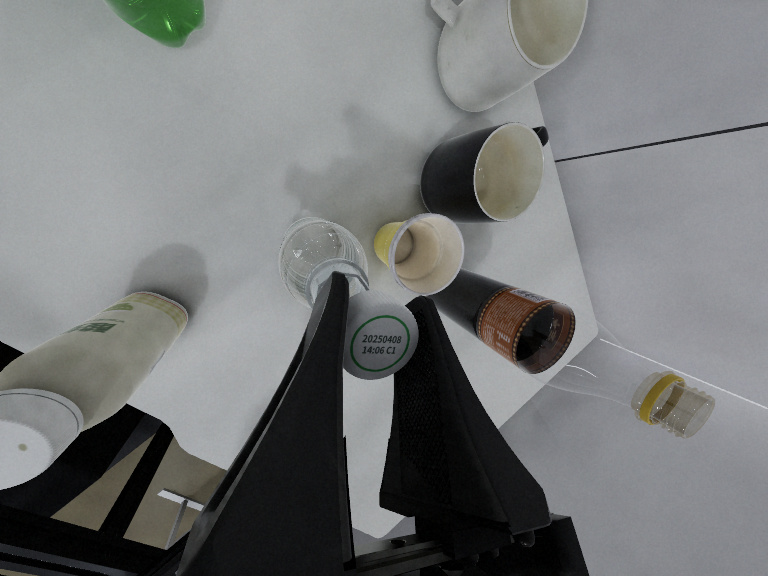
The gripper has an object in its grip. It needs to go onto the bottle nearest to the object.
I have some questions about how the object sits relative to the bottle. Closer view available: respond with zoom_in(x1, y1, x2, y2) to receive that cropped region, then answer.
zoom_in(290, 210, 440, 360)
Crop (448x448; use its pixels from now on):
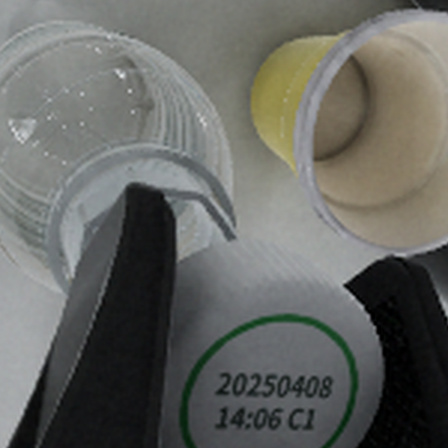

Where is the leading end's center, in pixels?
(237, 348)

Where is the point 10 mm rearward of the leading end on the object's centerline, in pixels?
(260, 384)

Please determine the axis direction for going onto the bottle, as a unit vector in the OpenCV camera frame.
[-0.34, -0.29, 0.89]

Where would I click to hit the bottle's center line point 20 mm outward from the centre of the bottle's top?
(192, 319)

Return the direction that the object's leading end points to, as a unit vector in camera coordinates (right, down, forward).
[-0.34, -0.30, 0.89]

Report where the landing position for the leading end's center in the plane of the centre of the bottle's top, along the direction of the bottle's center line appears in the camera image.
(203, 298)

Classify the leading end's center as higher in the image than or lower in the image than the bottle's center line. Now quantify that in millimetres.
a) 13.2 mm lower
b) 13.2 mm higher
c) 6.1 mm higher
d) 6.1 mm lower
d

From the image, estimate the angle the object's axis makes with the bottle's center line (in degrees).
0°
